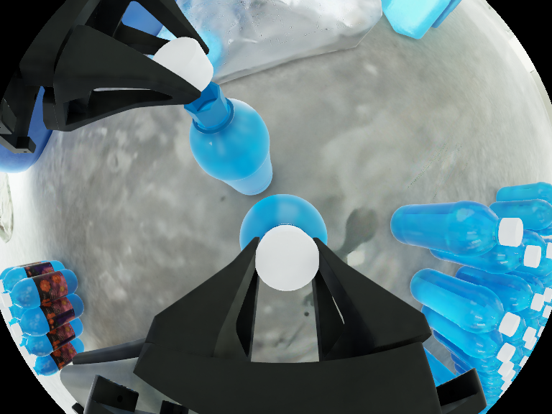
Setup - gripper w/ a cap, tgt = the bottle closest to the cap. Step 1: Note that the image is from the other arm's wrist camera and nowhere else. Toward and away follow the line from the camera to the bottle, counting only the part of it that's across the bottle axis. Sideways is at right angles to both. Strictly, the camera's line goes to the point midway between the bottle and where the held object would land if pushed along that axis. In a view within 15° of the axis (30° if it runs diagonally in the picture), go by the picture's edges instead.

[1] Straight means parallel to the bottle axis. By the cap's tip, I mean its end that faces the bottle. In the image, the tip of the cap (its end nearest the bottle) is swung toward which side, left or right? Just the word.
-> right
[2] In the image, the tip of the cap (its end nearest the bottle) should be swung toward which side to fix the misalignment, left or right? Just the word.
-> left
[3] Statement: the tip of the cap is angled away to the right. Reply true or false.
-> true
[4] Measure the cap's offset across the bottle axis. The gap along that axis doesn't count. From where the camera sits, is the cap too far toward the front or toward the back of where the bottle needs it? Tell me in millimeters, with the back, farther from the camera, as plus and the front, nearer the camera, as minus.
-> +13.6 mm
